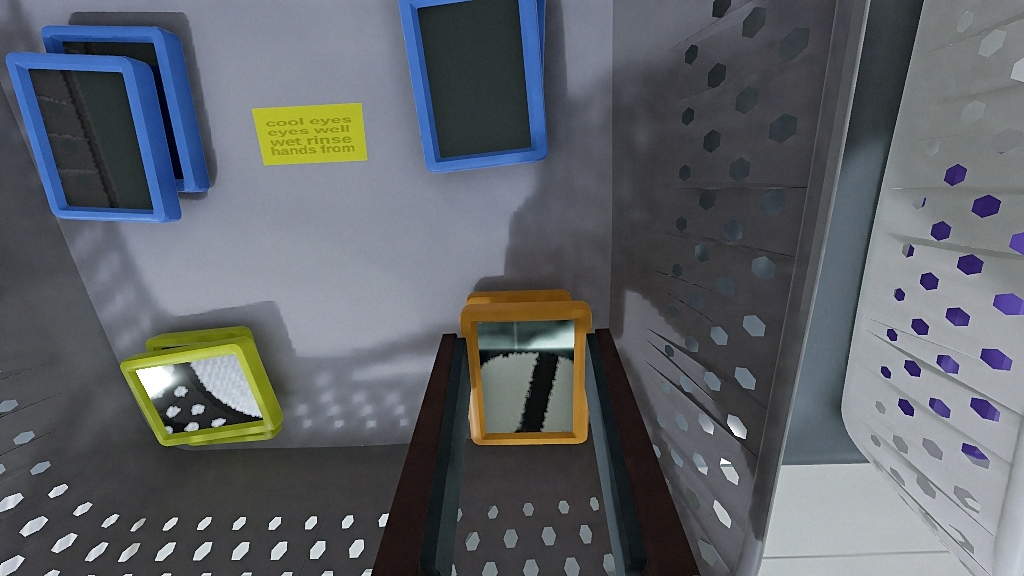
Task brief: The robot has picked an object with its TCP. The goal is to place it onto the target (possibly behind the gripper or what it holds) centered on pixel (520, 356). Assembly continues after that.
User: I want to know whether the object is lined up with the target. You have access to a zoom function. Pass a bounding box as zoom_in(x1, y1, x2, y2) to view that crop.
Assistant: zoom_in(430, 200, 690, 460)
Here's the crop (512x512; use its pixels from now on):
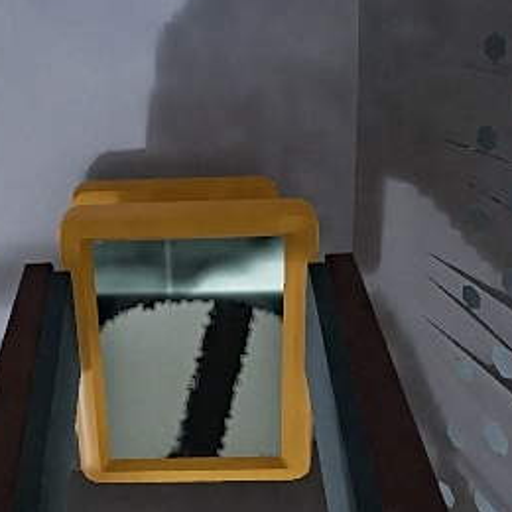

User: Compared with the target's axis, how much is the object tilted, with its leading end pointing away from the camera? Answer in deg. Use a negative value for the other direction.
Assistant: -4

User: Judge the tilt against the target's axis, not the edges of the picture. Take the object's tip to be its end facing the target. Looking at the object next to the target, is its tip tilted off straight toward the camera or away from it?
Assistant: Its tip is tilted off toward the camera.

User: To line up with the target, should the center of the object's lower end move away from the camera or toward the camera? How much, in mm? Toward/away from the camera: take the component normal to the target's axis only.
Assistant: away, 5.0 mm

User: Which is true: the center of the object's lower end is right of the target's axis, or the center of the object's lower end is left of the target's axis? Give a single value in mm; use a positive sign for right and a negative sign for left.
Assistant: 2.3

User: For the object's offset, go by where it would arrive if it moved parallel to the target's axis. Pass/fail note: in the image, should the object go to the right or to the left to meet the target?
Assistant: To the left

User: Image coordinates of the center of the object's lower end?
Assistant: [191, 336]

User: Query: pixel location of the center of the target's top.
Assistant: [178, 308]

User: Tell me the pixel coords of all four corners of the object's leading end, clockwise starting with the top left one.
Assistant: [61, 203], [312, 195], [305, 454], [86, 457]

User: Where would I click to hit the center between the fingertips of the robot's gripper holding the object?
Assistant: [189, 304]

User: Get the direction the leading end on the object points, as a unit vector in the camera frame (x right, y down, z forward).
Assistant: [0.03, -0.34, 0.94]

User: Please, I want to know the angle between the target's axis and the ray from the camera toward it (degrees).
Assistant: 27°

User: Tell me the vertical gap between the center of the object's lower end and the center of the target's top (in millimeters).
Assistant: 20.8 mm

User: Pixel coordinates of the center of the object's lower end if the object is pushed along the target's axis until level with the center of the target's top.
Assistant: [188, 286]
